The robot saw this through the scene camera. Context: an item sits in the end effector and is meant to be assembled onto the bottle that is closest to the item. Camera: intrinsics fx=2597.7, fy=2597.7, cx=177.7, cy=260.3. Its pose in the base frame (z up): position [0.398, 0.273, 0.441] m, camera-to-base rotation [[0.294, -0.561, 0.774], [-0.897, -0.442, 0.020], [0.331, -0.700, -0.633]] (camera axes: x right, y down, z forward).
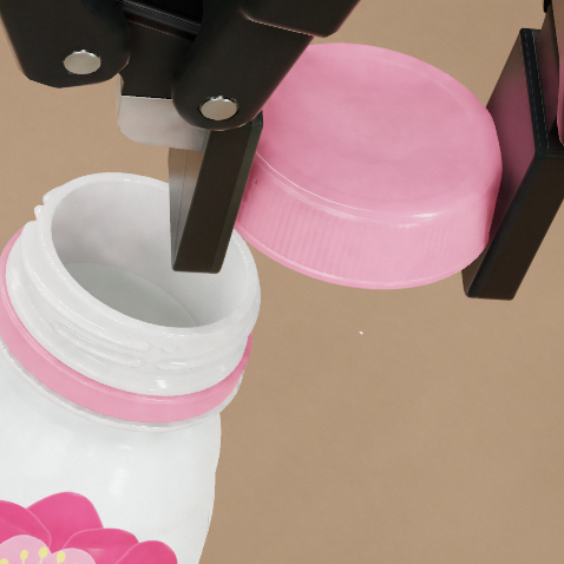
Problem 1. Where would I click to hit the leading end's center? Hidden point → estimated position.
x=352, y=190
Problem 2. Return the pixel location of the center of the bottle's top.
x=150, y=251
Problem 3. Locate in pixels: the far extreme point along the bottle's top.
x=184, y=187
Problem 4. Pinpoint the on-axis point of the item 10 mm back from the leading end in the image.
x=366, y=136
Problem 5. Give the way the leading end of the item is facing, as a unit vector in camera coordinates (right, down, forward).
[-0.15, 0.73, 0.66]
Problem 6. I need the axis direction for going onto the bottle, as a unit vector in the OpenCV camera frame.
[-0.33, 0.70, 0.63]
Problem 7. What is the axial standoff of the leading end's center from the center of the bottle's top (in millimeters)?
26.3
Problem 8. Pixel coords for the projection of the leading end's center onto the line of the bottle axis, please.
x=211, y=120
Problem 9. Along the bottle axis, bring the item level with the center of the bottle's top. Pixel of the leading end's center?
x=286, y=317
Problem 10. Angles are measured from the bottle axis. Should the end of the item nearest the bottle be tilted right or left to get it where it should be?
left
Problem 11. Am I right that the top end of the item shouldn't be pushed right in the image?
No
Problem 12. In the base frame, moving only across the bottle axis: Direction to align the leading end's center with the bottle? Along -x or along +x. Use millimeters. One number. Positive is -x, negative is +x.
0.0
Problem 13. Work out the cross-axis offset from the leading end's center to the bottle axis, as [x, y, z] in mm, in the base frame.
[0.0, 22.3, 0.0]
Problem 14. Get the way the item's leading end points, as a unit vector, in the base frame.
[0.06, -0.18, -0.98]
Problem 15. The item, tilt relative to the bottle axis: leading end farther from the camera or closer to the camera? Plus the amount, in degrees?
4° farther
